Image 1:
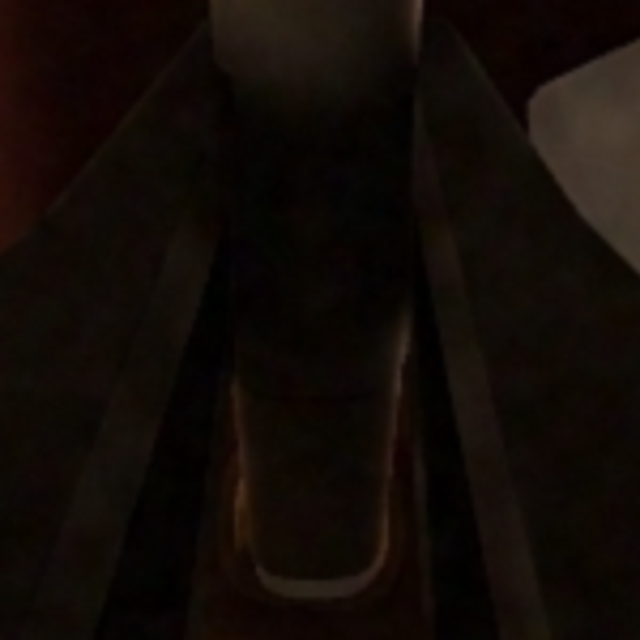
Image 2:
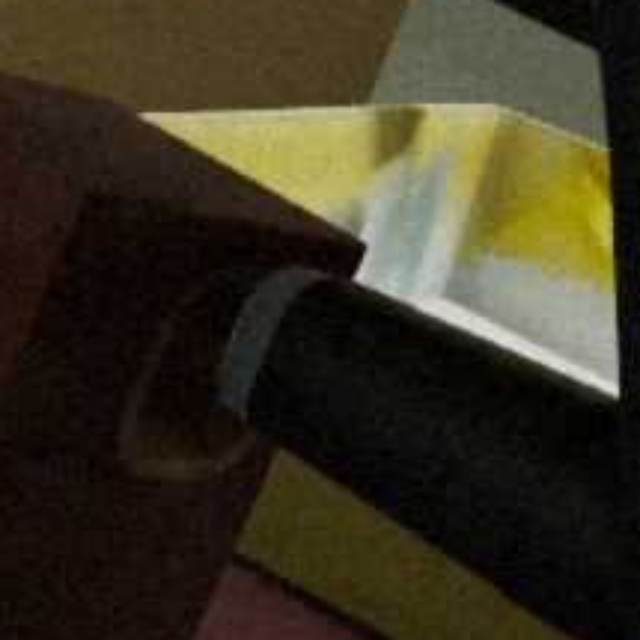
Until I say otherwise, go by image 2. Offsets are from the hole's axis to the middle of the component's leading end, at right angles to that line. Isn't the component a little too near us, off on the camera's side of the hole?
Yes
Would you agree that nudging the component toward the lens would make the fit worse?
Yes
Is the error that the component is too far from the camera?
No
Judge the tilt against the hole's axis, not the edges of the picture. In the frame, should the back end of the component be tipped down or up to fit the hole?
down
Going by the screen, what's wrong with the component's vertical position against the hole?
It's high
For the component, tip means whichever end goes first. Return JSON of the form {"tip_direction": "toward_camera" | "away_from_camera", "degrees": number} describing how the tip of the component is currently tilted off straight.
{"tip_direction": "toward_camera", "degrees": 5.0}
